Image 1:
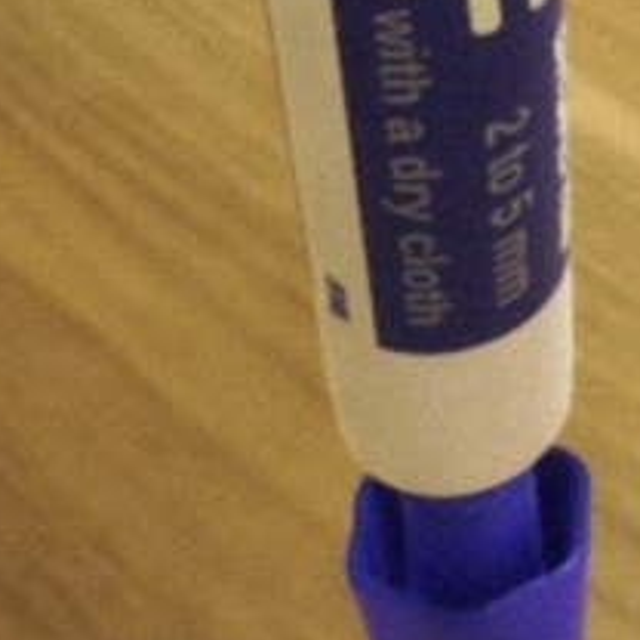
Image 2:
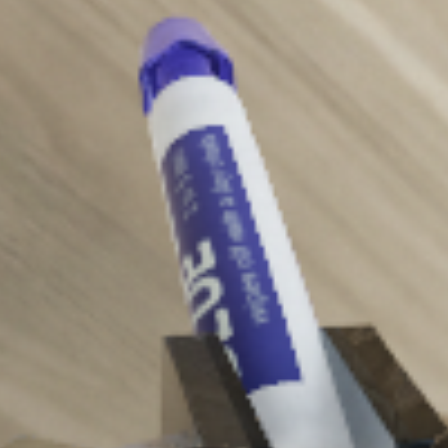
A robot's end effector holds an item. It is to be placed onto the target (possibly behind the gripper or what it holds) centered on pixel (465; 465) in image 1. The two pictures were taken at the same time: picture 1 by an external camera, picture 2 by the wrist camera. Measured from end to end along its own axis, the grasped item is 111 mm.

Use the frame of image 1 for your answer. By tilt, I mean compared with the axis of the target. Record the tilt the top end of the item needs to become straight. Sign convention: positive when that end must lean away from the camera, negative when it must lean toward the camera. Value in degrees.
10°
